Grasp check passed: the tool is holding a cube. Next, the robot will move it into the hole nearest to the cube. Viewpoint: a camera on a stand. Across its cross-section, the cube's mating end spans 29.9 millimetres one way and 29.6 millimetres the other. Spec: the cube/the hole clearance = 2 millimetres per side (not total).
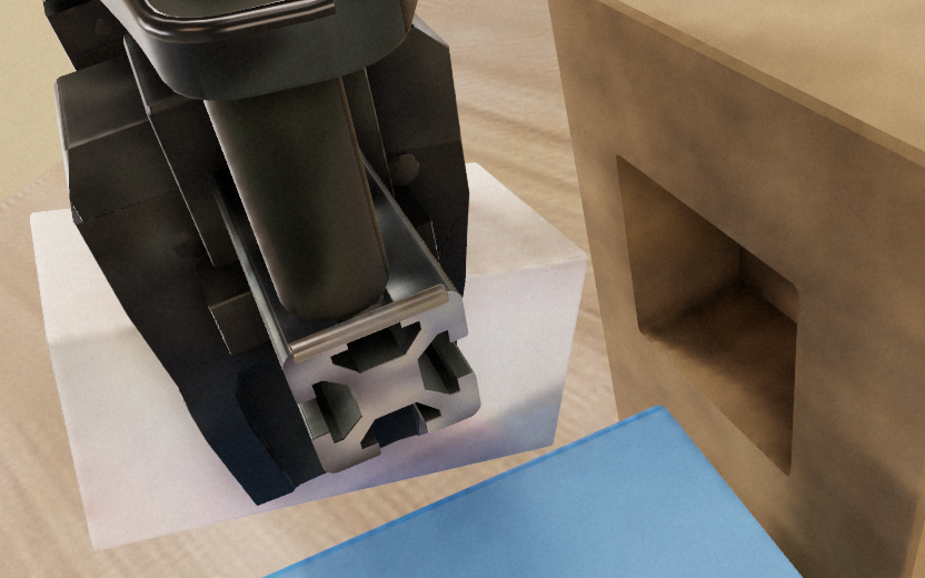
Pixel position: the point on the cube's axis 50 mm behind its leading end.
(146, 369)

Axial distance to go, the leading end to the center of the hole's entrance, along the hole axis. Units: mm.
19.1 mm

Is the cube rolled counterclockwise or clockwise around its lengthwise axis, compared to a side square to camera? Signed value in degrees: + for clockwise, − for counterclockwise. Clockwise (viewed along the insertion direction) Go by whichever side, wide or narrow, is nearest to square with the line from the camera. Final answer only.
35

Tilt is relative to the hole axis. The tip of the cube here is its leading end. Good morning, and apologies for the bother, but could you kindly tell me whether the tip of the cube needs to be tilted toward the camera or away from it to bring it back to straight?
Toward

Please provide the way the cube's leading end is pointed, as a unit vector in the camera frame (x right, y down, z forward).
[0.93, -0.18, 0.33]

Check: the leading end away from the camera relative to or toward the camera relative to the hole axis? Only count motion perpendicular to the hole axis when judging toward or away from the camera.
Away

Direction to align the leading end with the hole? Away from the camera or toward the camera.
Toward

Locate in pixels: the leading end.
(514, 300)

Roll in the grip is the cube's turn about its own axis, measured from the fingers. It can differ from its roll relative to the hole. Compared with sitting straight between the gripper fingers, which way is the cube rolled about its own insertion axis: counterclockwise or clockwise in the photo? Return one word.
counterclockwise

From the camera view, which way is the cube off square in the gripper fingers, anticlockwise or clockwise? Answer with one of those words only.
anticlockwise

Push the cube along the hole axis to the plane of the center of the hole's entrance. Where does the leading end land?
(634, 240)

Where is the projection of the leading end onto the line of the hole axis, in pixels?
(573, 380)

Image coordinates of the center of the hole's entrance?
(701, 313)

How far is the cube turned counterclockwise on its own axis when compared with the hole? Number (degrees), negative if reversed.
2

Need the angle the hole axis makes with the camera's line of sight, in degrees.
67°

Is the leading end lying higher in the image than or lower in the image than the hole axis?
Higher
